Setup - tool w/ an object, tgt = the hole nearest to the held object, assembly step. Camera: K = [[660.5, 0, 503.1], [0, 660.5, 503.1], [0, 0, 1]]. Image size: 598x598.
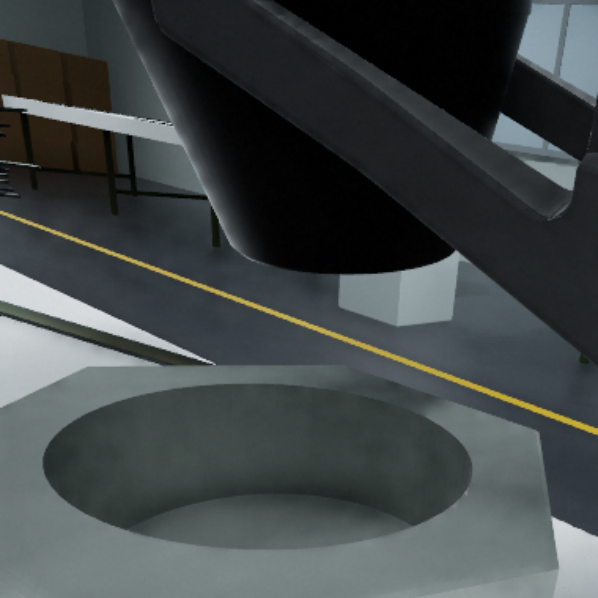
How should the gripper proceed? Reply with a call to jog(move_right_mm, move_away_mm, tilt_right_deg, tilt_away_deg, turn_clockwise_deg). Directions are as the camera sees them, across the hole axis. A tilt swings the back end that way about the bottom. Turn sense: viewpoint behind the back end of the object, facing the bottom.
jog(-11.1, -39.4, 8, 7, 0)
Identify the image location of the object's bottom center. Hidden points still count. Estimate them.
(349, 242)
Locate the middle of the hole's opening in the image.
(278, 446)
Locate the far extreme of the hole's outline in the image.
(287, 384)
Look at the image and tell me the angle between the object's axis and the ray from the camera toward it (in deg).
76 degrees
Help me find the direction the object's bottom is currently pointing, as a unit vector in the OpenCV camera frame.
[-0.05, 0.81, 0.58]
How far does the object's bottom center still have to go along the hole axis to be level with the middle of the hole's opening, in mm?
27 mm
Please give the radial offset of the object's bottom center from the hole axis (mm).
41 mm
